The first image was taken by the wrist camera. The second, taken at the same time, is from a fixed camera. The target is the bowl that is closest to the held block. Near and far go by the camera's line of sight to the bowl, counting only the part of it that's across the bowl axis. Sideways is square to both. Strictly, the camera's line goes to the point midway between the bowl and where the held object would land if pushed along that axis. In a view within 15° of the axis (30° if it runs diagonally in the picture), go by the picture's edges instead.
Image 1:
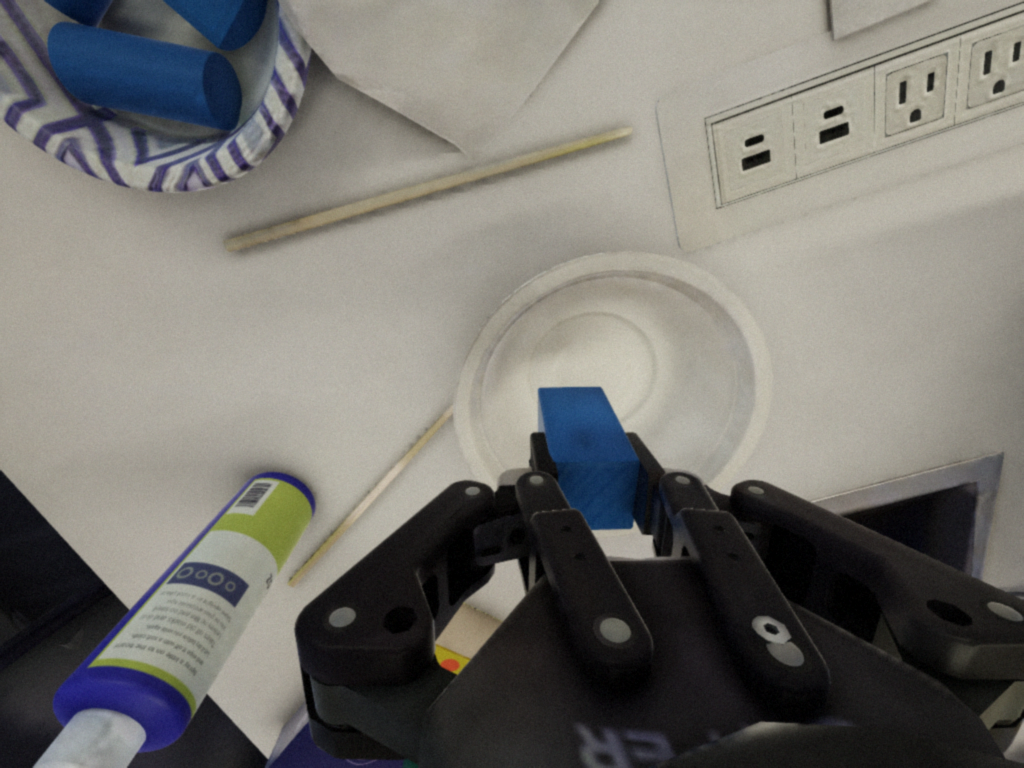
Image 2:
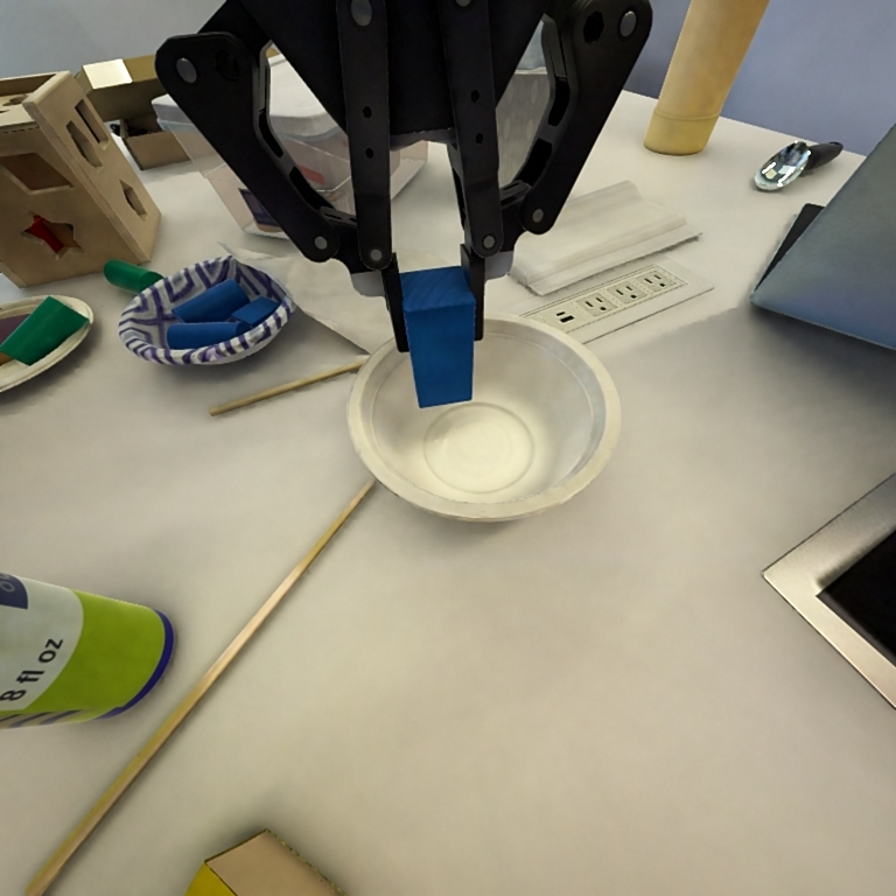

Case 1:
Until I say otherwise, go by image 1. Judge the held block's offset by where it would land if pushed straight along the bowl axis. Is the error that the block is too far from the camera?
No
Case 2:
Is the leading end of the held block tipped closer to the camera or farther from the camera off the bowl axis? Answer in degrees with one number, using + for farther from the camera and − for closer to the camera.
0
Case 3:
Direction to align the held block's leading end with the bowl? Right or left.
right
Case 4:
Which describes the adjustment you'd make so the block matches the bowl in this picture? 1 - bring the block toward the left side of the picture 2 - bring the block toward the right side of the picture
2
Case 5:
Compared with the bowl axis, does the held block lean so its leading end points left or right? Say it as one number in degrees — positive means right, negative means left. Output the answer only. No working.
0
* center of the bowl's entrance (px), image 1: [612, 414]
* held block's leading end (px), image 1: [568, 414]
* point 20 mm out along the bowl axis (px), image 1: [622, 435]
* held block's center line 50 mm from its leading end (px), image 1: [588, 478]
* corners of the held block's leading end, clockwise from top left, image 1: [537, 387], [602, 385], [598, 441], [537, 442]
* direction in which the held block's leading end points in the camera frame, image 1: [-0.02, -0.40, 0.92]
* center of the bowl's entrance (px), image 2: [481, 393]
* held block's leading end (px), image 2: [441, 385]
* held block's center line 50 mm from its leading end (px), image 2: [435, 307]
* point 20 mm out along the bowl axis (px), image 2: [482, 367]
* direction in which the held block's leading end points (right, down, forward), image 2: [0.03, 0.56, 0.83]
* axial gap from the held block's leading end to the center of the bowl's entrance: 7 mm
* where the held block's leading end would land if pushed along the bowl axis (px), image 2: [442, 394]
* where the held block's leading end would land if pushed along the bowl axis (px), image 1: [566, 408]
